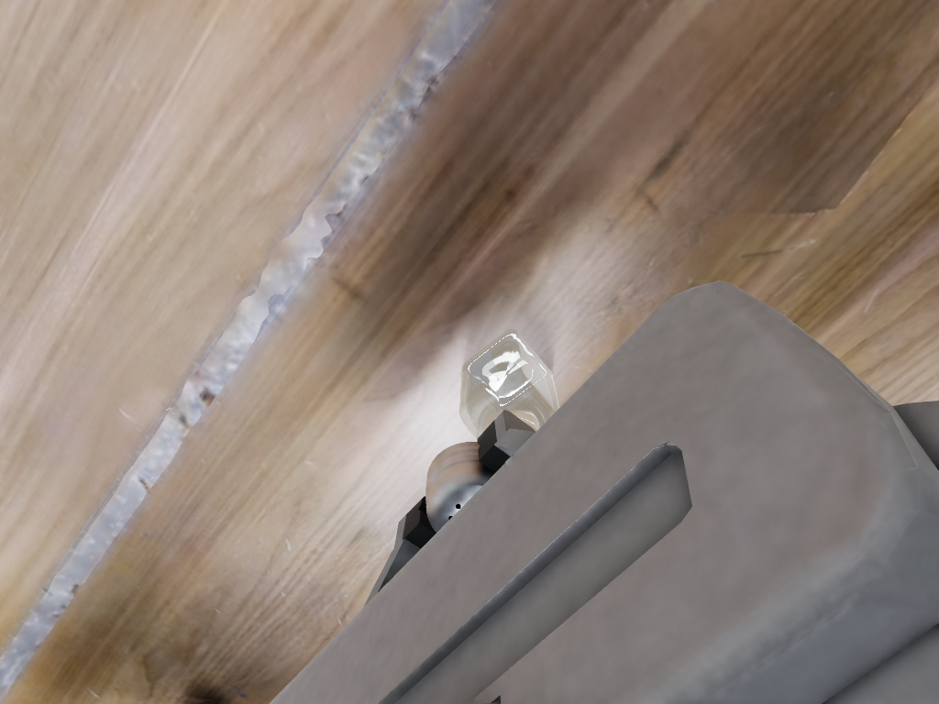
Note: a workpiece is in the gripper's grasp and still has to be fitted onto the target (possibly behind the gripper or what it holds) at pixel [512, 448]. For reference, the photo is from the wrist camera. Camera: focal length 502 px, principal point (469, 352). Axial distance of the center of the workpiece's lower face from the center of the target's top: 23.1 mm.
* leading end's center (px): (470, 479)
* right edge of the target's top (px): (549, 448)
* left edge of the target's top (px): (476, 447)
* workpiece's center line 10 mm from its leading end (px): (471, 496)
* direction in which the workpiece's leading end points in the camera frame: [-0.02, -0.36, 0.93]
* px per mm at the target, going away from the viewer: 2.2
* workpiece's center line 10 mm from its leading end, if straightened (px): (469, 495)
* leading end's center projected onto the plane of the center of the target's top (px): (473, 449)

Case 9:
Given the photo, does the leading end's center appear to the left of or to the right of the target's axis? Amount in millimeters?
left, 16.5 mm

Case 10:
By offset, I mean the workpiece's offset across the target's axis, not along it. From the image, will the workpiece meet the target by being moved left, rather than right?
No

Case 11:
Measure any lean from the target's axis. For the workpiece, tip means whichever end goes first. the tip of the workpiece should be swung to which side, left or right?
right

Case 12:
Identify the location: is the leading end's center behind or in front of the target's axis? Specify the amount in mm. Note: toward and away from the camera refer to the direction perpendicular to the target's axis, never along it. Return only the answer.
behind, 0.6 mm
